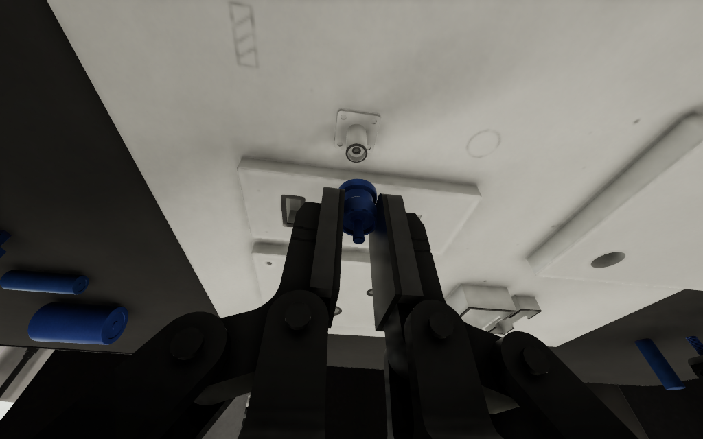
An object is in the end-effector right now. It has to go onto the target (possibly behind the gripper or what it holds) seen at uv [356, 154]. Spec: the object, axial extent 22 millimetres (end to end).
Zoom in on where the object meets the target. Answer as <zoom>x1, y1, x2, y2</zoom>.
<zoom>270, 120, 410, 260</zoom>
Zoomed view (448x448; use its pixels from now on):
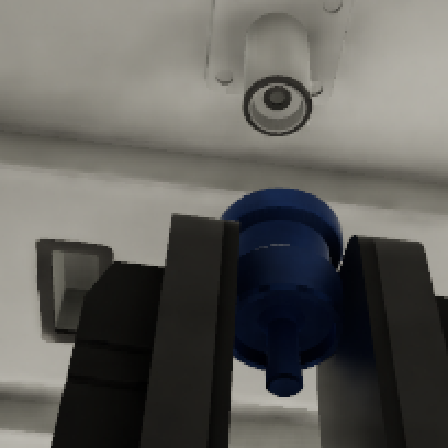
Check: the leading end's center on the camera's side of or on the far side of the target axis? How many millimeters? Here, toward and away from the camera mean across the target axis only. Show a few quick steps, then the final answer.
Leading end at (278, 235), target at (277, 108)
Gap along the axis ≈ 14.5 mm
Pushed straight on, it lands at (278, 158)
Its miss has a component of 49.0 px away from the camera
Scale that way ≈ 6.79 px/mm
Offset = 49.0 / 6.79 = 7.2 mm
Answer: Far side, 7.2 mm
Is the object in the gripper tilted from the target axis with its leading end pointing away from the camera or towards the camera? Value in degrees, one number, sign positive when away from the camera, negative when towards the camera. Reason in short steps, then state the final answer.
Leading end at (278, 235)
20 mm back along its center line: (281, 368)
If it were straight, that would be at (280, 371)
The difference has a component of 2.4 px towards the camera
At about 6.39 px/mm, that's 2.4 / 6.39 = 0.4 mm
Its tail end leans asin(0.4 / 20) = 1° that way, so its leading end points away from the camera
Answer: 1
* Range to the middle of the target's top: 10.5 cm
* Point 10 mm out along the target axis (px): (278, 160)
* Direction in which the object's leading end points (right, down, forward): [0.00, -0.72, 0.69]
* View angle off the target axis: 34°
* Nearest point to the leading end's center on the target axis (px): (278, 185)
